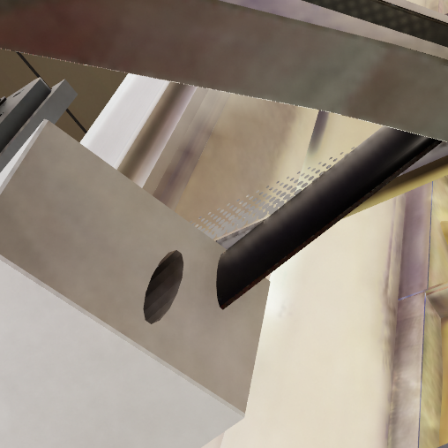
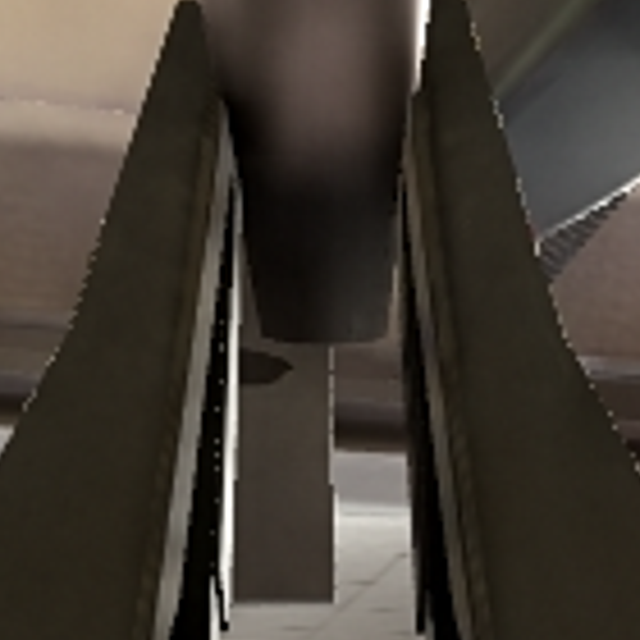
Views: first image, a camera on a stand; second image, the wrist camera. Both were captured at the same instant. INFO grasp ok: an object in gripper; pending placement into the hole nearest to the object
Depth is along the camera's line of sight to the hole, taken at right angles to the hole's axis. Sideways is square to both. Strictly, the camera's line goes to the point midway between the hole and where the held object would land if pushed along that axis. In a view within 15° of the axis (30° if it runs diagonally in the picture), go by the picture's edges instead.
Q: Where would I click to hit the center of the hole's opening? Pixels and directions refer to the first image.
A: (164, 285)
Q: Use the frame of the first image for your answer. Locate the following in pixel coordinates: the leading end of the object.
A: (223, 279)
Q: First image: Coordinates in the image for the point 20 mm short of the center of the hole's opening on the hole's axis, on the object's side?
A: (238, 219)
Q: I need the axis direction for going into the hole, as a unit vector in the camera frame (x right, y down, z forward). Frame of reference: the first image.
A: [-0.65, 0.55, 0.52]
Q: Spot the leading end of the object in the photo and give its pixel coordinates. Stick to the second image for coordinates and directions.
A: (323, 333)
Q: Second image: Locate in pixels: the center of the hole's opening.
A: (229, 366)
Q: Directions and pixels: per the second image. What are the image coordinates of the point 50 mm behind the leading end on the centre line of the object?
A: (318, 168)
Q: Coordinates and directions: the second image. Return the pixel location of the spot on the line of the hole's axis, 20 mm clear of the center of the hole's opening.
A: (254, 343)
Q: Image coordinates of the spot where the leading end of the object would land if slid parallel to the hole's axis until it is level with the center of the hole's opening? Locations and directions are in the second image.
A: (297, 353)
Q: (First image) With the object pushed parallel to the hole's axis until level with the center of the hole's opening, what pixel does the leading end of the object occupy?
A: (160, 332)
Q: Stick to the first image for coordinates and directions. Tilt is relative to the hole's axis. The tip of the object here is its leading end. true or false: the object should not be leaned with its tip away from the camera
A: false
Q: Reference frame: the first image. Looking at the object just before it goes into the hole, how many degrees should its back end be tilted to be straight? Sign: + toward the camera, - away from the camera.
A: +16°
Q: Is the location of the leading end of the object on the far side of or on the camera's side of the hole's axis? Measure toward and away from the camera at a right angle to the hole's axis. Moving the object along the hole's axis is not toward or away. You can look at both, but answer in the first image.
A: Camera's side
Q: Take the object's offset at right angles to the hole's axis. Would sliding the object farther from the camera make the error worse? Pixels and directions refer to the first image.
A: No
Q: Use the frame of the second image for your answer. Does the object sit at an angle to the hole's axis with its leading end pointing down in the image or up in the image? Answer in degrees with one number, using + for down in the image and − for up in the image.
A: 8
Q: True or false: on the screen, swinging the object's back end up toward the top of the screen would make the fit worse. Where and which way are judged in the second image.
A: True
